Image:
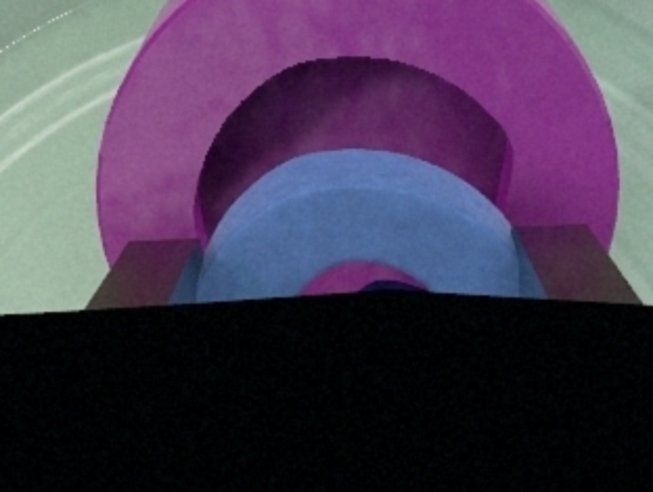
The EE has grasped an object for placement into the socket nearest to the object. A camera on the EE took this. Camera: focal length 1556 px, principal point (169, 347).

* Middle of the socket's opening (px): (352, 204)
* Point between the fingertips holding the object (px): (357, 336)
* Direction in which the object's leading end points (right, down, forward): [0.10, -0.39, 0.92]
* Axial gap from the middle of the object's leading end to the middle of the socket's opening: 10 mm
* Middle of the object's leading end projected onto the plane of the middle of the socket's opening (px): (355, 258)

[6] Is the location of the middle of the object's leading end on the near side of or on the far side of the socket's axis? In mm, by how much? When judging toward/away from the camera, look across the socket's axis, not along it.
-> Far side, 6 mm

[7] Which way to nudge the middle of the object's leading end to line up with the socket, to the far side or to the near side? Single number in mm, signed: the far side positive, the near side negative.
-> -6

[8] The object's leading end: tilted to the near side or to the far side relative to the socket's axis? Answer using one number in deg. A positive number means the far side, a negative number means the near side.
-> 0
